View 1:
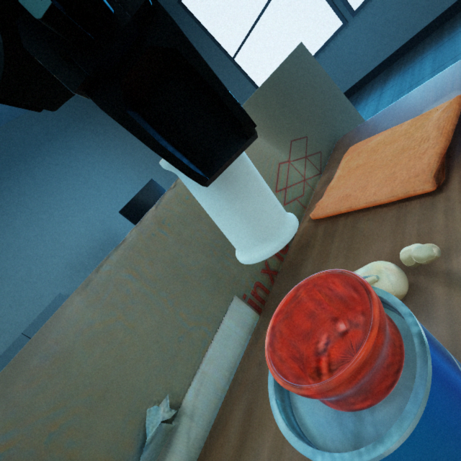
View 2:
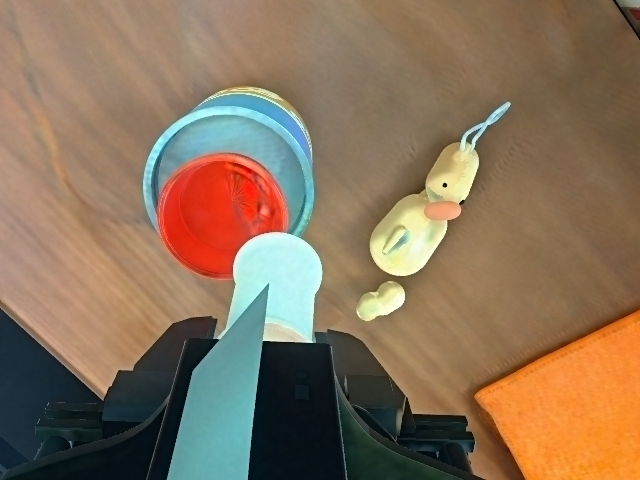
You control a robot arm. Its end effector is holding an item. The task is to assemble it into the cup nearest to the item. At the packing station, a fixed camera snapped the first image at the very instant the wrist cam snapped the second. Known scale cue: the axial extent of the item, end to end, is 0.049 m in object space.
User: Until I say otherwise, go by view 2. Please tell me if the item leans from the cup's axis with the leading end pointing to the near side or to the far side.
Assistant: Near side

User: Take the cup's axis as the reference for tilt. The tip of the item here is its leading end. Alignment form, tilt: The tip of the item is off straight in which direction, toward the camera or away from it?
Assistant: The tip is off straight by 11° toward the camera.

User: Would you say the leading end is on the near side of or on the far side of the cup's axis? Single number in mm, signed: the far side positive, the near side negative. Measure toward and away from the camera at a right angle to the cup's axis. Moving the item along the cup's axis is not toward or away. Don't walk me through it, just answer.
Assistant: 3.5

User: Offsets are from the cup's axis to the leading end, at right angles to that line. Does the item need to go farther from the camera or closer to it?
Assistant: Closer to the camera, by 3.5 mm.
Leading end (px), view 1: (267, 239)
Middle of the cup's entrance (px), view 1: (311, 321)
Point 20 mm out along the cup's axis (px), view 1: (273, 289)
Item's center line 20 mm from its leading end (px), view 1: (239, 201)
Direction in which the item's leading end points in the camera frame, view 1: [0.59, 0.75, 0.30]
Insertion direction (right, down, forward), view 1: [0.73, 0.64, 0.25]
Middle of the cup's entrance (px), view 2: (222, 219)
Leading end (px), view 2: (277, 270)
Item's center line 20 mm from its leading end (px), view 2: (273, 304)
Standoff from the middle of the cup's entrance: 25.8 mm
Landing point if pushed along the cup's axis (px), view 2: (281, 245)
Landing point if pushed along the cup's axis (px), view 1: (308, 276)
